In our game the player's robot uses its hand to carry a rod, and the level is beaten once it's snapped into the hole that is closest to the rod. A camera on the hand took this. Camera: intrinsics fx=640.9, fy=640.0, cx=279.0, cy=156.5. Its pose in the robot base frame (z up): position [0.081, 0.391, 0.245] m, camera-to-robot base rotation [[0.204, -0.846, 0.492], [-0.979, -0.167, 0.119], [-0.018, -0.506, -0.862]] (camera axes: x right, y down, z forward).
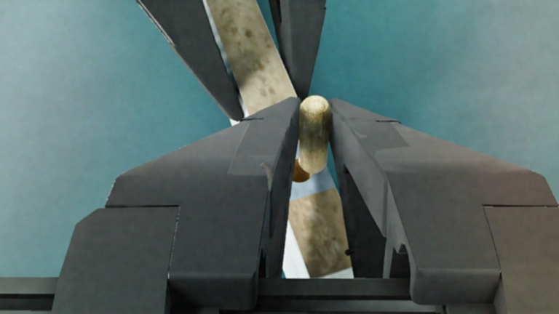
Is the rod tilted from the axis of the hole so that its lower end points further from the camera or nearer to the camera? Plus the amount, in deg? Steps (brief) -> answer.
If it were straight, the rod would be seen about 30° from end-on
It's seen about 38° from end-on
Its back end leans 38 - 30 = 8° further from the camera, so its lower end points nearer to the camera
Answer: 8° nearer

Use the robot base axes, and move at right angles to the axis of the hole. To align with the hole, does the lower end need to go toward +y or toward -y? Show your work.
Move to the right ≈ -3.8 mm, along [0.15, -0.99, 0.00]
Move further from the camera ≈ 0.0 mm, along [0.99, 0.15, 0.00]
y: -3.8 × -0.99 + 0.0 × 0.15 = 3.8 mm
Answer: +y

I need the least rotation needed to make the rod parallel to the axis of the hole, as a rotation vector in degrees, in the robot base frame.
[1, -8, 0]

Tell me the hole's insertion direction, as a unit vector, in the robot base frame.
[0.00, 0.00, -1.00]

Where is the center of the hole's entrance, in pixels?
[299, 170]

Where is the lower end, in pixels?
[312, 164]

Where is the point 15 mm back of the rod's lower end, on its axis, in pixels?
[314, 129]

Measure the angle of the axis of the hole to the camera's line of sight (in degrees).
29

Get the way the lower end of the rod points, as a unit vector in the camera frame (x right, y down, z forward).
[0.01, 0.62, 0.78]

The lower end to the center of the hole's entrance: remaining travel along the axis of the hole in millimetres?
3.8 mm

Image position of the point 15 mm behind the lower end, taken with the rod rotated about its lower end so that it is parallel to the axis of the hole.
[314, 136]

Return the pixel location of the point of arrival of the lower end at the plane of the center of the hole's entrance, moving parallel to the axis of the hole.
[312, 171]
